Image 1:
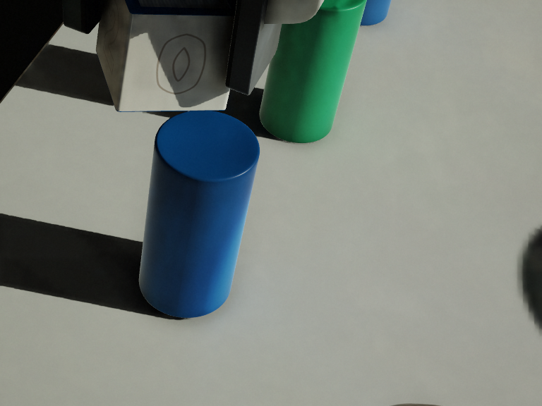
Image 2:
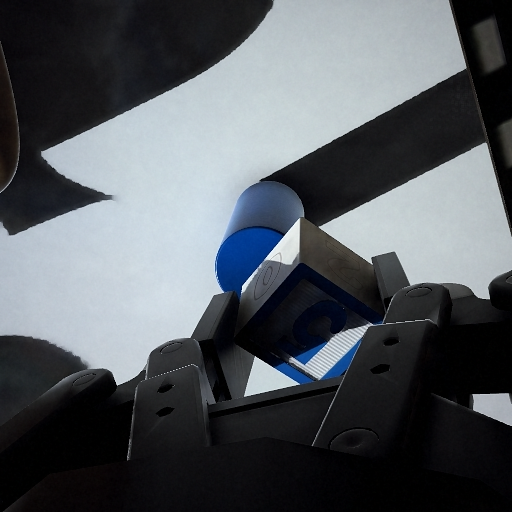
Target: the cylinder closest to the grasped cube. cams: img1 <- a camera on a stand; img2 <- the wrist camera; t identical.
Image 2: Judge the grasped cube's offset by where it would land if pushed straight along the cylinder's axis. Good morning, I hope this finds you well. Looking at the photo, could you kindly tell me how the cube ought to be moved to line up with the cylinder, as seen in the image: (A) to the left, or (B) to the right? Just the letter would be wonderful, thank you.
A
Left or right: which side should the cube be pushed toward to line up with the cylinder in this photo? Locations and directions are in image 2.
left
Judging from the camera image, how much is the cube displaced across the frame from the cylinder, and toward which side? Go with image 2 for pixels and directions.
16 mm toward the right
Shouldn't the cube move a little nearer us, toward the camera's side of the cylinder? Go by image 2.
No
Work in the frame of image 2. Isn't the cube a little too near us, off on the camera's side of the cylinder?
Yes
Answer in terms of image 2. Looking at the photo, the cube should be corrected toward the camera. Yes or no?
No
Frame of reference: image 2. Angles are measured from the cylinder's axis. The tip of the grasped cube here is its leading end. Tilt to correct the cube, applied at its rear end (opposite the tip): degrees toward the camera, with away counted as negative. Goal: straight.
5.2°
